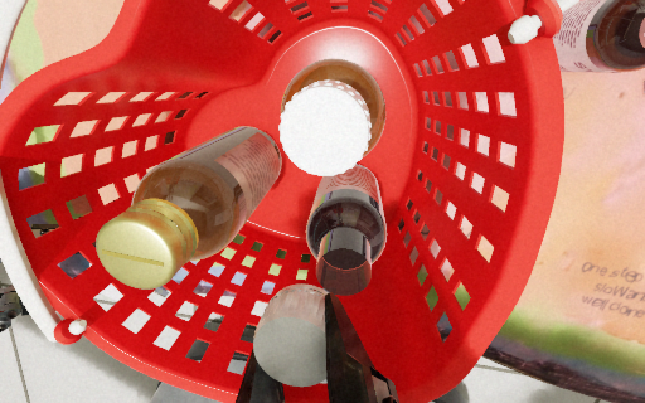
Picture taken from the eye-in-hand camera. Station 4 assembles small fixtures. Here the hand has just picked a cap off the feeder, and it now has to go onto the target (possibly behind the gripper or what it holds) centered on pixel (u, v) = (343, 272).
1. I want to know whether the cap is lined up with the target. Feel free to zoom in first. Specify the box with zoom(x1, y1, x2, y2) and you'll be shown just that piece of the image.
zoom(250, 180, 430, 360)
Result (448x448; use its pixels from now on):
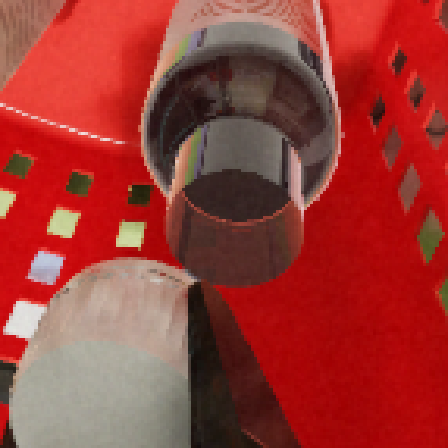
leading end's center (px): (140, 338)
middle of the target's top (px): (234, 230)
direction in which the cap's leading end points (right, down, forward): [0.16, -0.30, 0.94]
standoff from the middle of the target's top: 0.0142 m
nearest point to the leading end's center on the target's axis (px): (230, 282)
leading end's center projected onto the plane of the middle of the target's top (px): (151, 284)

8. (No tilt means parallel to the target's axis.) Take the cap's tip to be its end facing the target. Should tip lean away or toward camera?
toward

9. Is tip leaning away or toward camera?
away

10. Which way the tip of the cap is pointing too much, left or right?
It points too much to the right.

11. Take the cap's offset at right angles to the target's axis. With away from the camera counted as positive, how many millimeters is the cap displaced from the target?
14.3 mm
